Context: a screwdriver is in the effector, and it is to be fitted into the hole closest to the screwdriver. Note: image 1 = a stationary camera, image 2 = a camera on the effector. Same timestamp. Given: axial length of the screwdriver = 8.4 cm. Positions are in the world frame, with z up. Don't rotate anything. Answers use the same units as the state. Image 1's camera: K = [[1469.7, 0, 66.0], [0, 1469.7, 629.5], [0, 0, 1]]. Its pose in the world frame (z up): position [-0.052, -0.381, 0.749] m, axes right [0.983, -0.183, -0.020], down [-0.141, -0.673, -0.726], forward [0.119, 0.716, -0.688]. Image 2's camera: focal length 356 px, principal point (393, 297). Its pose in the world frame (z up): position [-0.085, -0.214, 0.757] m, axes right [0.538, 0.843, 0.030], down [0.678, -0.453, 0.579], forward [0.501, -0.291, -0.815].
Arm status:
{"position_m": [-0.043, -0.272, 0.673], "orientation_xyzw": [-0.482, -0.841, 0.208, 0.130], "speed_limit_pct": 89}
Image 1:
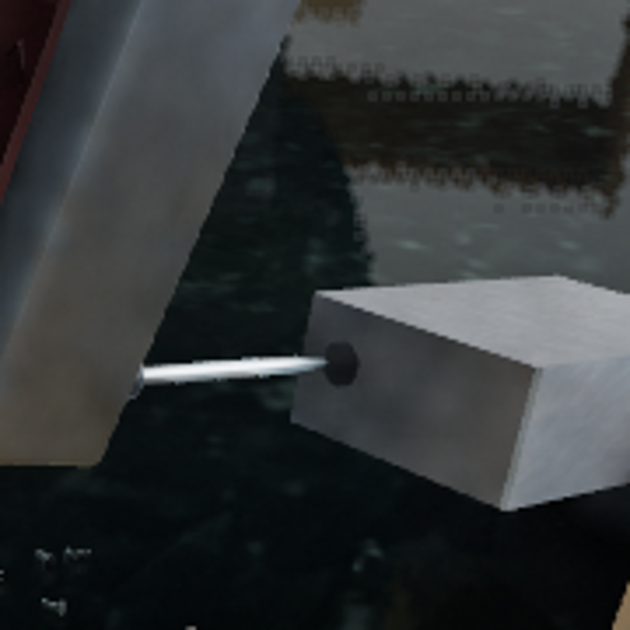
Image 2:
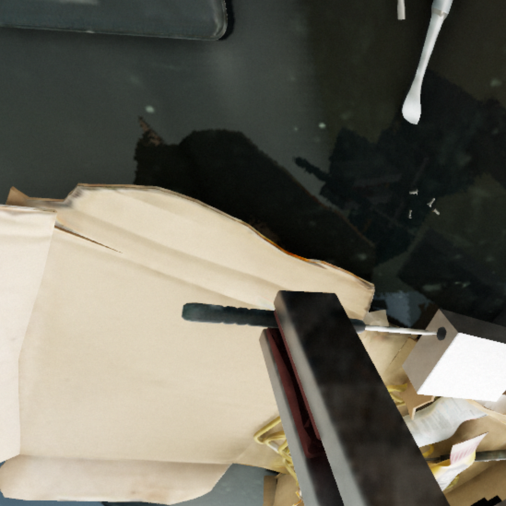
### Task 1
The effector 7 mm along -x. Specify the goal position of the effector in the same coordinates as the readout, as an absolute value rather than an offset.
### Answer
[-0.050, -0.272, 0.673]
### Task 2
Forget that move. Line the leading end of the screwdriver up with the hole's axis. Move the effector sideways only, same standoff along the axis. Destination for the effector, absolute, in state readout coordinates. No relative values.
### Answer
[-0.043, -0.272, 0.673]
